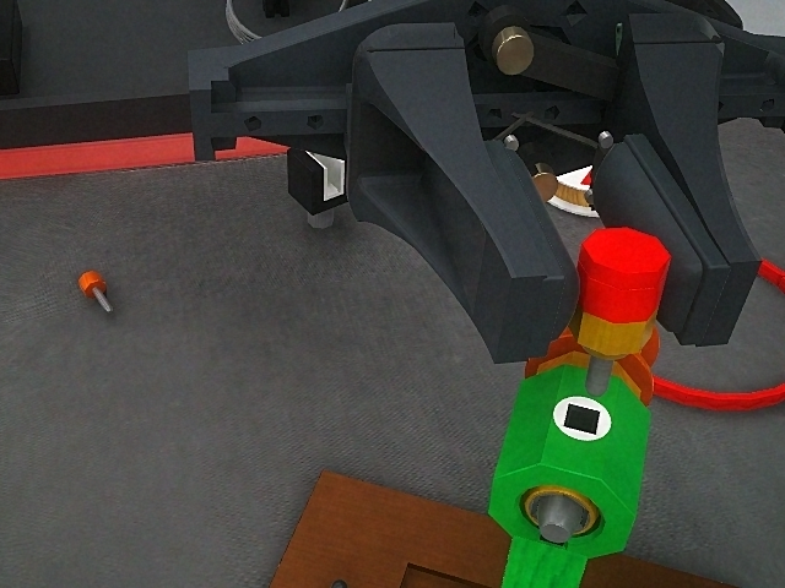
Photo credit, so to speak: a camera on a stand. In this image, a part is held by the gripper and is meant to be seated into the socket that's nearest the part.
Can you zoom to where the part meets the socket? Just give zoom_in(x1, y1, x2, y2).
zoom_in(470, 300, 690, 520)
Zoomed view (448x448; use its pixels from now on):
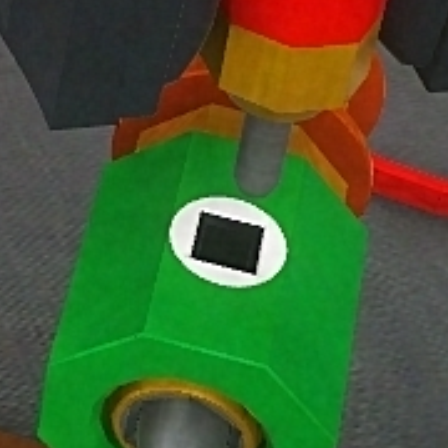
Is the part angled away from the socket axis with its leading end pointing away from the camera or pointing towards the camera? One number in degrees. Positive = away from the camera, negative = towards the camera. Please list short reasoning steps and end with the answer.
Leading end at (253, 189)
20 mm back along its center line: (286, 38)
If it were straight, that would be at (291, 54)
The difference has a component of 15.6 px away from the camera
At about 6.69 px/mm, that's 15.6 / 6.69 = 2.3 mm
Its top leans asin(2.3 / 20) = 7° that way, so its leading end points towards the camera
Answer: -7
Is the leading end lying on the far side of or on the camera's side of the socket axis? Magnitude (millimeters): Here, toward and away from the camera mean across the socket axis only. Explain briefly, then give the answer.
Leading end at (253, 189), socket at (227, 241)
Gap along the axis ≈ 11.9 mm
Pushed straight in, it lands at (233, 261)
Its miss has a component of 17.9 px towards the camera
Scale that way ≈ 6.72 px/mm
Offset = 17.9 / 6.72 = 2.7 mm
Answer: camera's side, 2.7 mm
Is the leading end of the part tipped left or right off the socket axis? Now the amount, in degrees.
right, 3°
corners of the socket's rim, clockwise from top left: (203, 211), (261, 227), (252, 271), (193, 255)
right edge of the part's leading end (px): (275, 194)
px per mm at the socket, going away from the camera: 6.7
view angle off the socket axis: 42°
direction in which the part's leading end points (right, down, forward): [-0.05, 0.82, 0.58]
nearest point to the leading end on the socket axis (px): (247, 169)
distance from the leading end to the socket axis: 2.9 mm
